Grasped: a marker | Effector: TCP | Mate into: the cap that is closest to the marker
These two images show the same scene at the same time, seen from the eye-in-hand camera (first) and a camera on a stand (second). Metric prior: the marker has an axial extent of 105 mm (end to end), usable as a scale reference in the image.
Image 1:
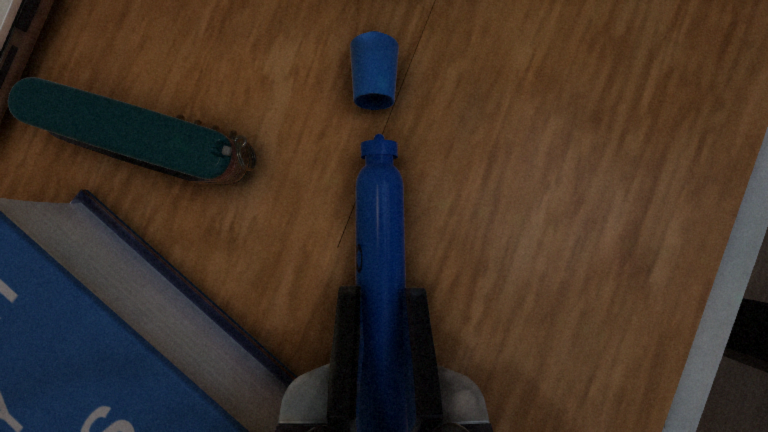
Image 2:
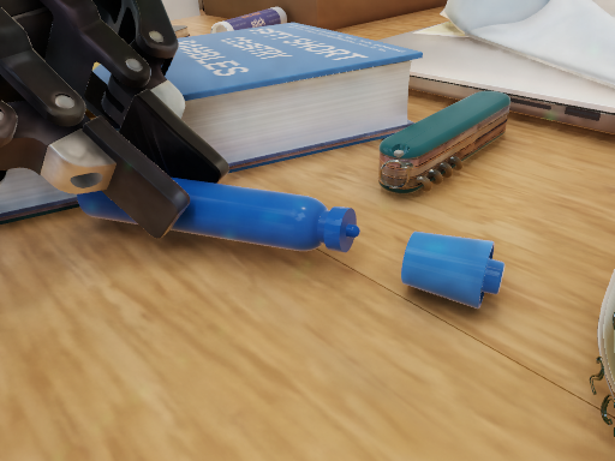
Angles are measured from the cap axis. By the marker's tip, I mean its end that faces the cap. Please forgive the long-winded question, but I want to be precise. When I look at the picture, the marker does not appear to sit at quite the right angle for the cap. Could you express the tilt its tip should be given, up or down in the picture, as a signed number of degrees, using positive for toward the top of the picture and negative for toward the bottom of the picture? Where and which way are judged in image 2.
-3°

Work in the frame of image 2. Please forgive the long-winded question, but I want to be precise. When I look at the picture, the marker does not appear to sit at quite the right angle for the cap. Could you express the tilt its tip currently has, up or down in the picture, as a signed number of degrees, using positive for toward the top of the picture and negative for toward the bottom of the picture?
+3°

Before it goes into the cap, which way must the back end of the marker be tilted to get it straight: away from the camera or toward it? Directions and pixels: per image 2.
The back end must be tilted 2° toward the camera.

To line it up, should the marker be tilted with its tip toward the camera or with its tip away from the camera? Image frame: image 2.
Tilt it 2° with its tip away from the camera.

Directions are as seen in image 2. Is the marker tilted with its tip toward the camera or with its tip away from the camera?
It's tilted 2° with its tip toward the camera.

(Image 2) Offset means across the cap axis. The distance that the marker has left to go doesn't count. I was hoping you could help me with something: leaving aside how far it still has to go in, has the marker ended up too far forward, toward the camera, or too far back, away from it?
forward

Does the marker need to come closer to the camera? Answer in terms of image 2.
No.

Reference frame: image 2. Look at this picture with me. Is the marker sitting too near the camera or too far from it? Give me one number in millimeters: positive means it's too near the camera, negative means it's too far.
+5.7 mm

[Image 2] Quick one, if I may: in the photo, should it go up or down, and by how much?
Down, 4.0 mm

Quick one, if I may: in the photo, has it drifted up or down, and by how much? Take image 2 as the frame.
Up, 4.0 mm

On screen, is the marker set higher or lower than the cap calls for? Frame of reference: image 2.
higher
